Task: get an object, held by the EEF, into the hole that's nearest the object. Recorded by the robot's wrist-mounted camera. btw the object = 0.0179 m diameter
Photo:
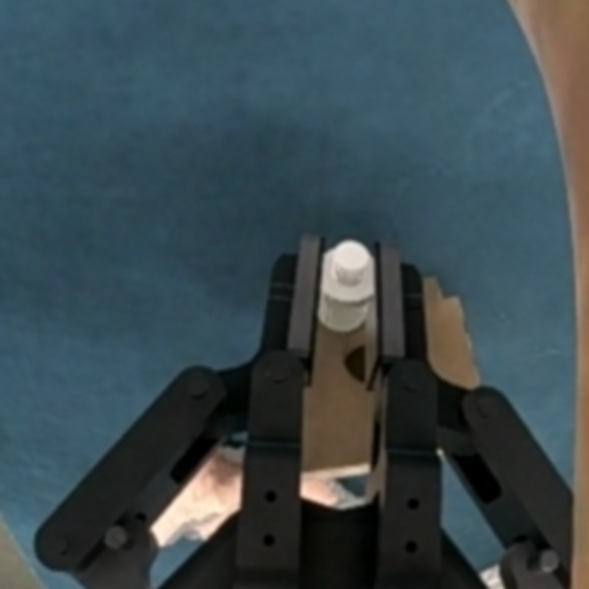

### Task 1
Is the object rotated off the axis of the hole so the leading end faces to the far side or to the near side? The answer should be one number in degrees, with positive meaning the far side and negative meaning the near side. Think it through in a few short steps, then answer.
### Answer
If it were straight, the object would be seen about 23° from end-on
It's seen about 31° from end-on
Its tail end leans 31 - 23 = 8° to the far side, so its leading end points to the near side
Final answer: -8

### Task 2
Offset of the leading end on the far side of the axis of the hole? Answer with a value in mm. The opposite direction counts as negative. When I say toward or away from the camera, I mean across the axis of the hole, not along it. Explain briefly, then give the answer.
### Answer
Leading end at (341, 311), hole at (372, 355)
Gap along the axis ≈ 16.8 mm
Pushed straight in, it lands at (340, 331)
Its miss has a component of 21.2 px to the far side
Scale that way ≈ 2.9 px/mm
Offset = 21.2 / 2.9 = 7.3 mm
Final answer: 7.3

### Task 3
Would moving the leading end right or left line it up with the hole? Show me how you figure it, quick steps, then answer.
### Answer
Leading end at (341, 311), hole at (372, 355)
Gap along the axis ≈ 16.8 mm
Pushed straight in, it lands at (340, 331)
Its miss has a component of 34.6 px left
Scale that way ≈ 3.1 px/mm
Offset = 34.6 / 3.1 = 11.2 mm
Final answer: right

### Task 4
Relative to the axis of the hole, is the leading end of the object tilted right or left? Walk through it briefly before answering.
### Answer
Leading end at (341, 311)
20 mm back along its center line: (348, 272)
If it were straight, that would be at (342, 281)
The difference has a component of 4.9 px right
At about 3.74 px/mm, that's 4.9 / 3.74 = 1.3 mm
Its tail end leans asin(1.3 / 20) = 4° that way, so its leading end points left
Final answer: left
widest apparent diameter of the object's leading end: 50 px
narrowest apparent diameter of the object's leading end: 42 px
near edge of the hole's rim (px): (370, 384)
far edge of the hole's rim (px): (375, 327)
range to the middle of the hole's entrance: 17.9 cm
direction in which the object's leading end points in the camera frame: [-0.07, 0.61, 0.79]
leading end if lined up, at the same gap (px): (376, 337)
